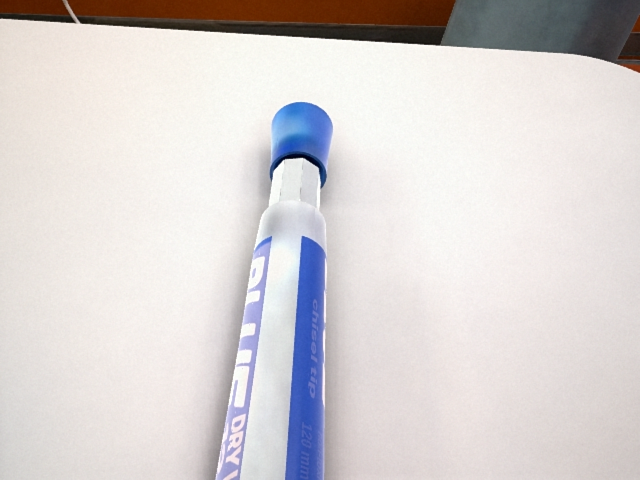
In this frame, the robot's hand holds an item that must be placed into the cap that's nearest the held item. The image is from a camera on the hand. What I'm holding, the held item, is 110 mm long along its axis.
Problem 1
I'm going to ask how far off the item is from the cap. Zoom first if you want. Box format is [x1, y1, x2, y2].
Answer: [200, 100, 390, 290]
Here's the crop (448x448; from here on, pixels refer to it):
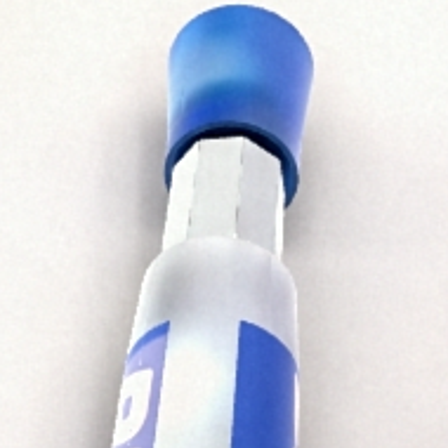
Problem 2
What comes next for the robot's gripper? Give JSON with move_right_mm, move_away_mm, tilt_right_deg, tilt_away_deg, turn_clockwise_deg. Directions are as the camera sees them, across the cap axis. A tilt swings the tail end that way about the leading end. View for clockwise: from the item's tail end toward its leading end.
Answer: {"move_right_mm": 0.2, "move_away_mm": 1.6, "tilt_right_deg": 0, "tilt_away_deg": -1, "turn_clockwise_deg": 0}
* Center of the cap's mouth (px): [231, 177]
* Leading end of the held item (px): [229, 181]
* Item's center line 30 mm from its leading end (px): [211, 372]
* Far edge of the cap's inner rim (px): [226, 225]
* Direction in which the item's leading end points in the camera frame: [0.03, -0.70, 0.71]
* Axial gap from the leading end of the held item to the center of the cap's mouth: 2.9 mm
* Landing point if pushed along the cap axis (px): [230, 166]
